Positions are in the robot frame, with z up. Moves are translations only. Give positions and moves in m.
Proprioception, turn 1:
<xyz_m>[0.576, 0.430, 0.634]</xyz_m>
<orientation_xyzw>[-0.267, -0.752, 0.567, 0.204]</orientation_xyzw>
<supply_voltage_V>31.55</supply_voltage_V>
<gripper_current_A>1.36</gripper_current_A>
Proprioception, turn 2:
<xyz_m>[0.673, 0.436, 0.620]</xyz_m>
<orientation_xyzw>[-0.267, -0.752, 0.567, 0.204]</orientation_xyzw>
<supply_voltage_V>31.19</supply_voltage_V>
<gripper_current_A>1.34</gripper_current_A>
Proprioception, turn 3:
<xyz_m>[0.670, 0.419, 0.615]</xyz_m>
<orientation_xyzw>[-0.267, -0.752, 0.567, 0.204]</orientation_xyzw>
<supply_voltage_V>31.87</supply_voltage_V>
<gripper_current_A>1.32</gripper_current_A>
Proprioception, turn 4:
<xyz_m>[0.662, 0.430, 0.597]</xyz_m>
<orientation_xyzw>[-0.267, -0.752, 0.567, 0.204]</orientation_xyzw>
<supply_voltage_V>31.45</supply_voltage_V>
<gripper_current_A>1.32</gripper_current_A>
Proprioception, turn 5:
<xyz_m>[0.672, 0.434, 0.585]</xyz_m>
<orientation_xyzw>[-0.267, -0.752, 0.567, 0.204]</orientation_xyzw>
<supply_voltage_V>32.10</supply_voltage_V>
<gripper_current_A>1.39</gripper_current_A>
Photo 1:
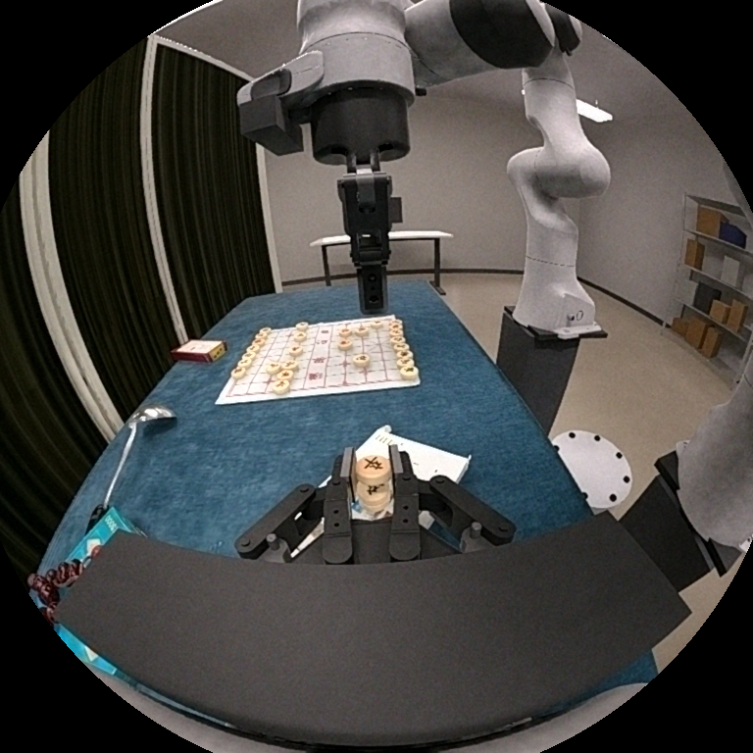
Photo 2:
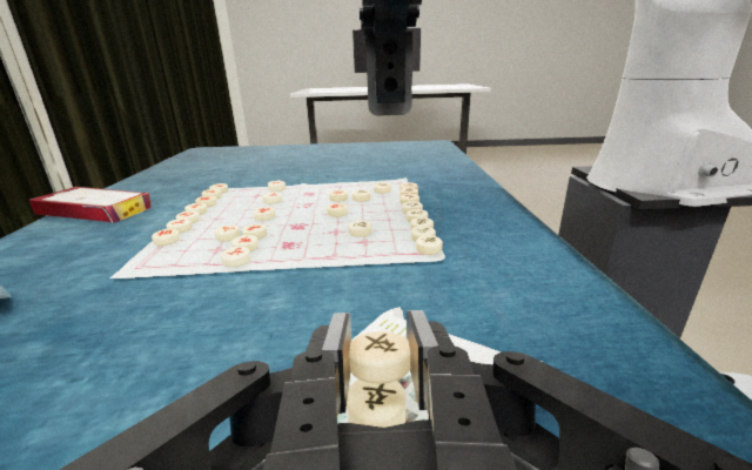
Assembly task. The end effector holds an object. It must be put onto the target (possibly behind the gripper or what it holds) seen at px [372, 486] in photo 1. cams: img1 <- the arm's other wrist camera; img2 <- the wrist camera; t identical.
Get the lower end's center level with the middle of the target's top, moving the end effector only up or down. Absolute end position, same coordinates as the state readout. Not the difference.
[0.672, 0.434, 0.568]
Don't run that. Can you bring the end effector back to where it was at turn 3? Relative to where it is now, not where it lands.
[-0.002, -0.015, 0.030]
